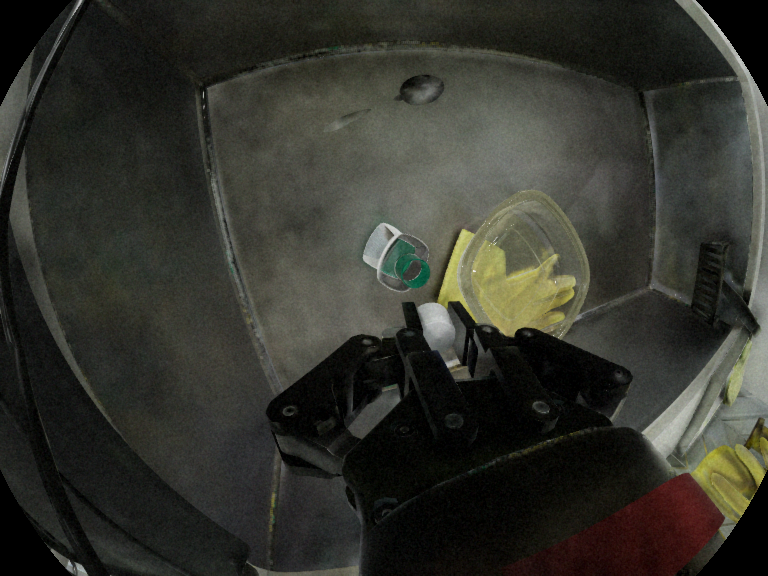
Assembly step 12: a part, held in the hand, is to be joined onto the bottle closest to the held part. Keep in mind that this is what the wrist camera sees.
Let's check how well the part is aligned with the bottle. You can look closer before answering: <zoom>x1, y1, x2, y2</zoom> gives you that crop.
<zoom>340, 240, 460, 360</zoom>
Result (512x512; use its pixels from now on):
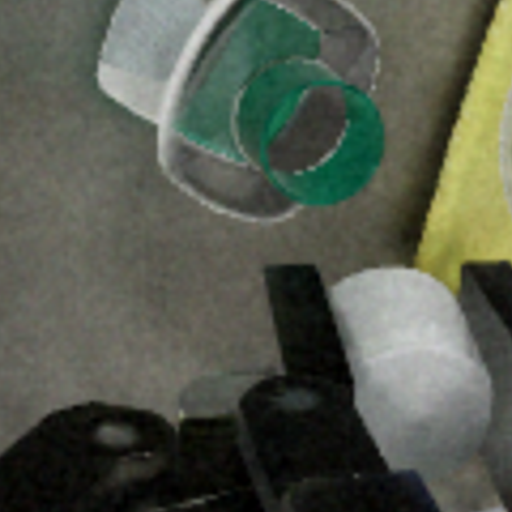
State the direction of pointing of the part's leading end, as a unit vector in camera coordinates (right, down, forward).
[-0.06, -0.47, 0.88]
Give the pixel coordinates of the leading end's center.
(381, 338)
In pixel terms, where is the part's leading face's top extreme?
(389, 266)
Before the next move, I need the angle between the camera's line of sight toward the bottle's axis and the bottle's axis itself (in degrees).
22.6
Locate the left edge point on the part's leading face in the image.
(298, 339)
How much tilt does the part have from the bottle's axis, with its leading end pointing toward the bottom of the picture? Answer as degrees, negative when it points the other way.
-10.9
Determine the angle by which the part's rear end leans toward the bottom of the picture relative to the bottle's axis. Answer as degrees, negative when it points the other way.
10.9
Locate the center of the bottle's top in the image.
(323, 143)
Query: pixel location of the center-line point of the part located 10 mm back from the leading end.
(396, 381)
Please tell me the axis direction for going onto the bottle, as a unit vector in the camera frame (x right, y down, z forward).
[-0.20, -0.29, 0.94]
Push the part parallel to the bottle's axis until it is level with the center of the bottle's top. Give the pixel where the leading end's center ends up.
(315, 262)
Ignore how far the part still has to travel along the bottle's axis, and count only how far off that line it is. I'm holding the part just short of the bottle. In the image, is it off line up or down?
down
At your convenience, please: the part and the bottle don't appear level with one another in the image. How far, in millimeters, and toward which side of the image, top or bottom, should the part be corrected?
Toward the top, 19.3 mm
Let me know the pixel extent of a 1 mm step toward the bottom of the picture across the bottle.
6.3
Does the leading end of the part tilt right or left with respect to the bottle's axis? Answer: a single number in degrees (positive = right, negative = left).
7.7
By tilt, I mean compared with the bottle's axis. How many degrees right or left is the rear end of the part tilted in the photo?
7.7° left.
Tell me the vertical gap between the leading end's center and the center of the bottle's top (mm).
31.5
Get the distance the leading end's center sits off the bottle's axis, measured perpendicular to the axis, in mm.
19.3
